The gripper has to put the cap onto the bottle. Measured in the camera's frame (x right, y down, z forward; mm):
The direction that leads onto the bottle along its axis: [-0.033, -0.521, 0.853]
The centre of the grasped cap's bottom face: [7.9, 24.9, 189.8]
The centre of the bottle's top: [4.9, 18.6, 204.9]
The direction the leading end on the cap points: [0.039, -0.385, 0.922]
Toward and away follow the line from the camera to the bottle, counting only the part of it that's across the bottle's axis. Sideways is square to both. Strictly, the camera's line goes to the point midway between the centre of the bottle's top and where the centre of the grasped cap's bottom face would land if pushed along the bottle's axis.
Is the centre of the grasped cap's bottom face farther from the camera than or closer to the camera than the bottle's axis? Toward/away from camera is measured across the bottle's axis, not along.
closer
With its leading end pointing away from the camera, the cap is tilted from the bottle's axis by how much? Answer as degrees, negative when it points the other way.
+9
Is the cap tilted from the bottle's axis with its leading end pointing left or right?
right
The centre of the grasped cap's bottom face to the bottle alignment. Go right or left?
left
